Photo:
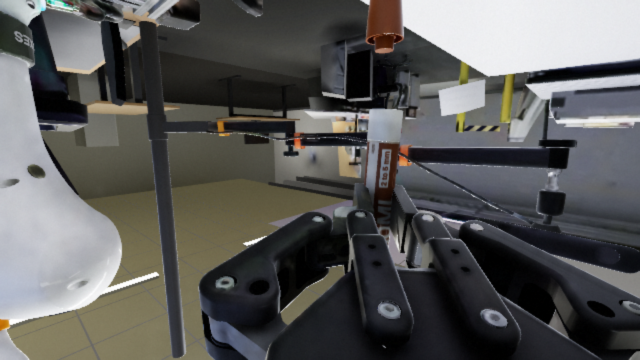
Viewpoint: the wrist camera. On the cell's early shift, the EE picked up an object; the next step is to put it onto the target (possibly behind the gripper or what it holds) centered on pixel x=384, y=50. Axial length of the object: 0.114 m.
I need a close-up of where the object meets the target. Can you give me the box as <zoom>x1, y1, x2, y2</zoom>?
<zoom>310, 30, 480, 200</zoom>
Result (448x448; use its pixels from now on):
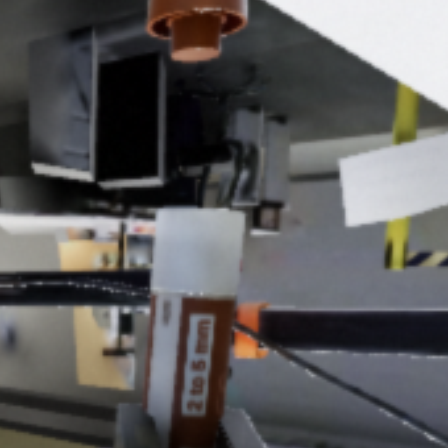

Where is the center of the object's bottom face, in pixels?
[200, 210]

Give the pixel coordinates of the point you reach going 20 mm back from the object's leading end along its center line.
[191, 308]

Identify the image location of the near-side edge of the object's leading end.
[201, 207]

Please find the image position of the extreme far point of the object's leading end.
[200, 213]

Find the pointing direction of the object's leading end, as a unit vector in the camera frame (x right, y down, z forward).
[0.05, -0.98, -0.19]

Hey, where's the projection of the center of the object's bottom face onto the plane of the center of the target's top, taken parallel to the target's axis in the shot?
[205, 64]

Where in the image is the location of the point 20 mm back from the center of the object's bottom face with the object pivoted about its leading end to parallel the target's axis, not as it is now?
[198, 308]

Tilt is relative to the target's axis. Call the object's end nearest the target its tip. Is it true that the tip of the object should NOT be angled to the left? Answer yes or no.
no

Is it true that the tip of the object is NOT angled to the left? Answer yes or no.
yes

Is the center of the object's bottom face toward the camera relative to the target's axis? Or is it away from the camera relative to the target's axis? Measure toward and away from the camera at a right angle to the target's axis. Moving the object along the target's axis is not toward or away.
Away

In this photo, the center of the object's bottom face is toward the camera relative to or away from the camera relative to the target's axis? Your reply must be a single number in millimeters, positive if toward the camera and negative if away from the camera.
-7.5
